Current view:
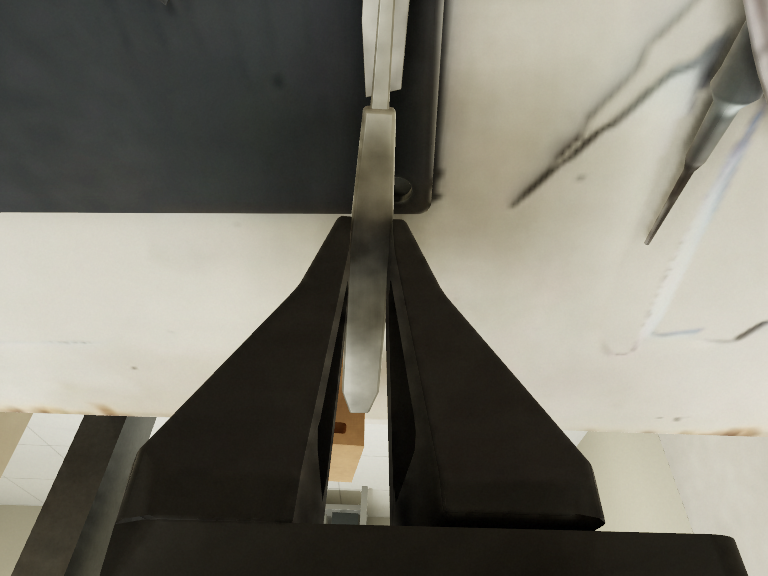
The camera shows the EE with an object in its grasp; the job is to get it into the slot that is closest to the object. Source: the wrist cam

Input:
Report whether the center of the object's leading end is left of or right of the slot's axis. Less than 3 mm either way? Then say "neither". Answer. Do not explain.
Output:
Right

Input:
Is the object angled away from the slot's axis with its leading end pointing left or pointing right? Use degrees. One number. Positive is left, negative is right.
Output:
-8

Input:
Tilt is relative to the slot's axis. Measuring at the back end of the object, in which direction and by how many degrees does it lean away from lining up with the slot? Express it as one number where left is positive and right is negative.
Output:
+8°

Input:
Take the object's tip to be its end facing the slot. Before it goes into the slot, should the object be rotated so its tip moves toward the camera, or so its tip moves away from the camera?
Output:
It should be rotated so its tip moves away from the camera.

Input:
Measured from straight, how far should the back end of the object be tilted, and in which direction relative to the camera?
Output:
10°, toward the camera
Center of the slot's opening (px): (328, 427)
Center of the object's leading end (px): (359, 410)
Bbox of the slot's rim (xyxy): [310, 420, 346, 433]
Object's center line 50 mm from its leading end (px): (366, 293)
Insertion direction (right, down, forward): [-0.18, 0.65, 0.74]
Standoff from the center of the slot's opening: 16.0 mm
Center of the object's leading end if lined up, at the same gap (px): (333, 405)
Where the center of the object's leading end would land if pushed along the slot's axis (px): (353, 430)
